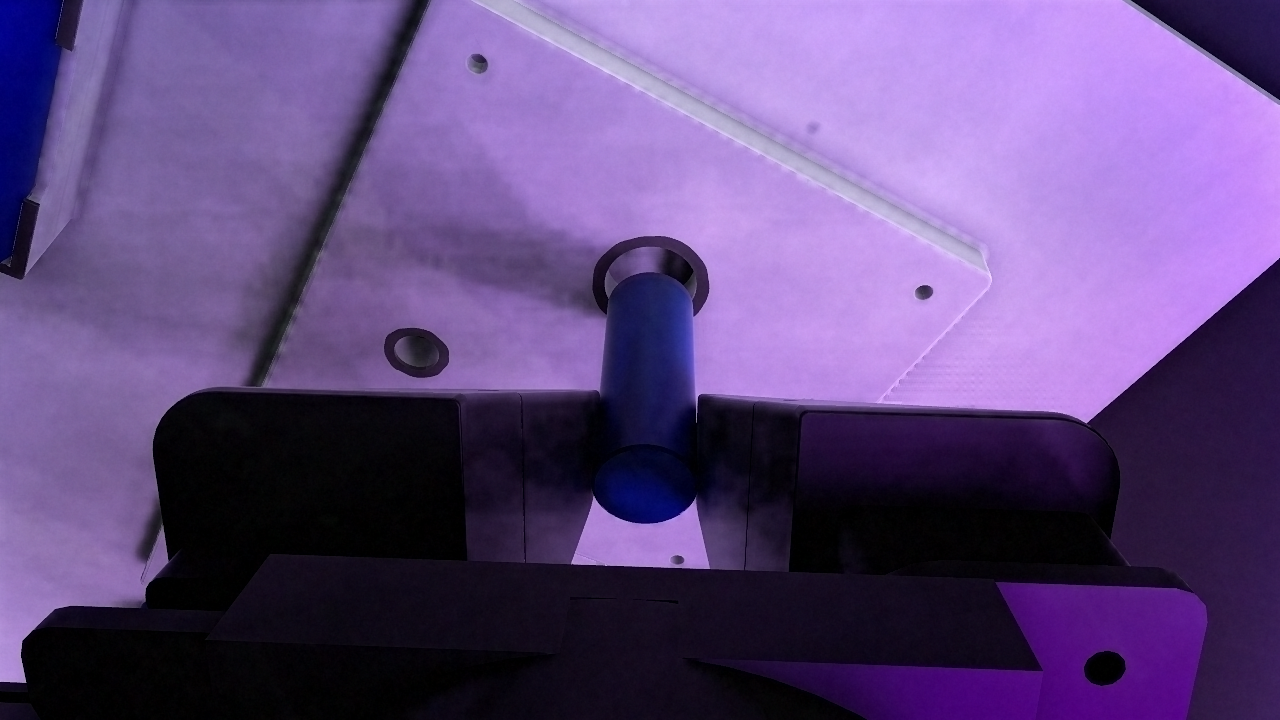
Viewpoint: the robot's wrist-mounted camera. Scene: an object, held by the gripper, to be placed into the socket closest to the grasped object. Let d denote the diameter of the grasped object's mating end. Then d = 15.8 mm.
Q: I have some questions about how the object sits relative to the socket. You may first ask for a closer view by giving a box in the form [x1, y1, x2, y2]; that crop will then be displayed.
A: [440, 210, 890, 660]
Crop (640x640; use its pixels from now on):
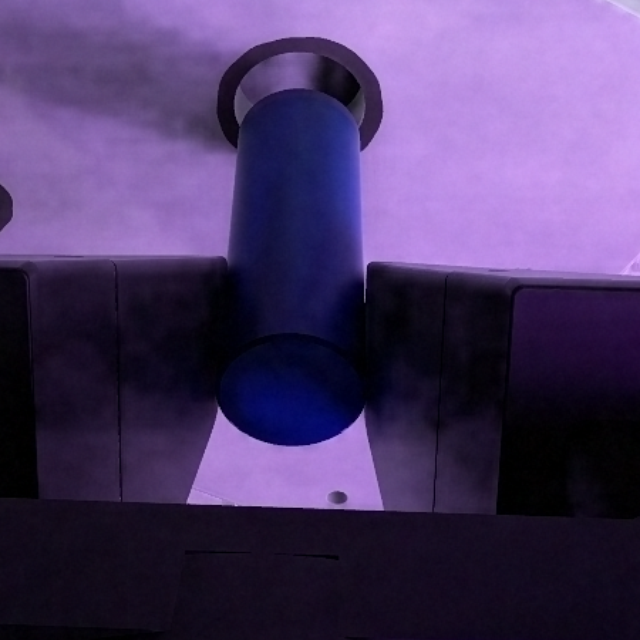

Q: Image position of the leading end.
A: [299, 138]

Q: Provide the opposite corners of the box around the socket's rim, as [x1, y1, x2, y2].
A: [234, 51, 365, 158]

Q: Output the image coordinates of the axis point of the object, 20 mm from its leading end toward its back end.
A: [296, 229]

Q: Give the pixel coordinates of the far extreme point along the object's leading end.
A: [298, 188]

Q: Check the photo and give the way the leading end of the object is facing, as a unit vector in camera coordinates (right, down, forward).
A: [0.02, -0.58, 0.81]

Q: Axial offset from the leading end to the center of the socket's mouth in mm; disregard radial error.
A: 3.2 mm

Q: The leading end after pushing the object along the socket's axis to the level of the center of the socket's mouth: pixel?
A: [299, 123]

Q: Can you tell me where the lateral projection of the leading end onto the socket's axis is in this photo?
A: [299, 121]

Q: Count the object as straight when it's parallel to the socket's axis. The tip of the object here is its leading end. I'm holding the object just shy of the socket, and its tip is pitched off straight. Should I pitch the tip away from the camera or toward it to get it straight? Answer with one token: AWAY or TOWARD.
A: TOWARD

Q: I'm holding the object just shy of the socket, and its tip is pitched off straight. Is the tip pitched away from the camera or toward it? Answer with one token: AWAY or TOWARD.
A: AWAY

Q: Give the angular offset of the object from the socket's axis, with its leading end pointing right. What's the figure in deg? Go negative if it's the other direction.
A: 0.2

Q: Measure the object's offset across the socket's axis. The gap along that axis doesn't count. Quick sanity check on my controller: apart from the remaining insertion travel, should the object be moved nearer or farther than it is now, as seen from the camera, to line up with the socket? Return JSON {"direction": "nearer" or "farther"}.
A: {"direction": "nearer"}

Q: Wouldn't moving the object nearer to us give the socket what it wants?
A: Yes
